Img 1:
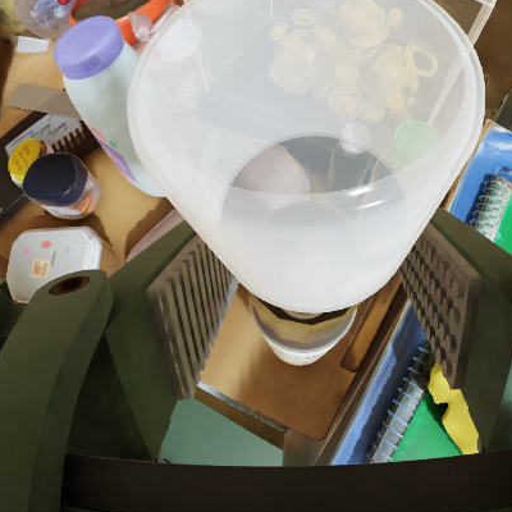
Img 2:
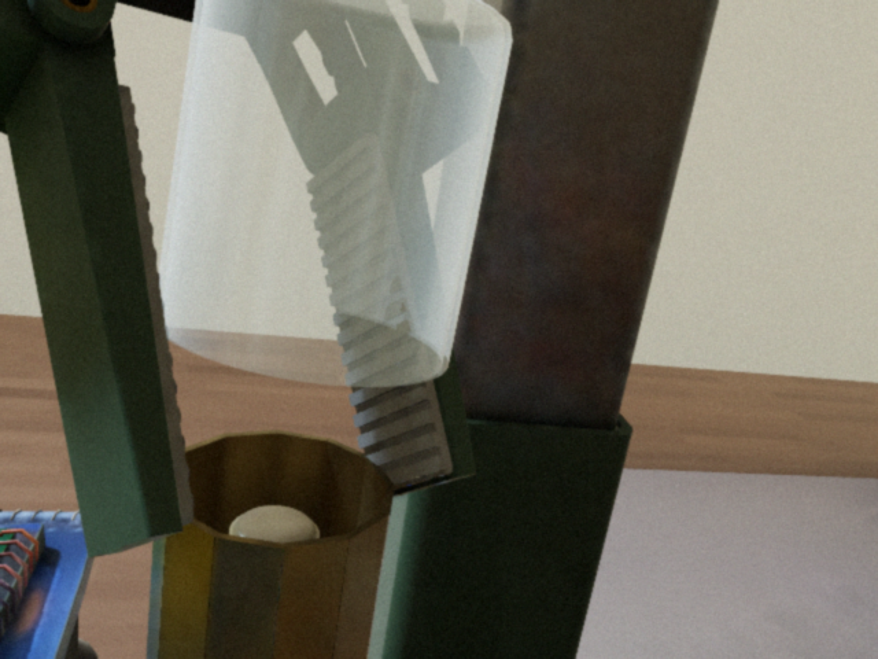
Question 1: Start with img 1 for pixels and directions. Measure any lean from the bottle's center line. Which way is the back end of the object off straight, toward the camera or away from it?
Toward the camera, by 2°.
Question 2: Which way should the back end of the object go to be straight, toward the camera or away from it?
Away from the camera, by 2°.
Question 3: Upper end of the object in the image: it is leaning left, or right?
left
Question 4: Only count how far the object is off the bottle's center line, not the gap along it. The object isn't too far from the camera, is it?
Yes, it is.
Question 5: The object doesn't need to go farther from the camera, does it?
No, it doesn't.
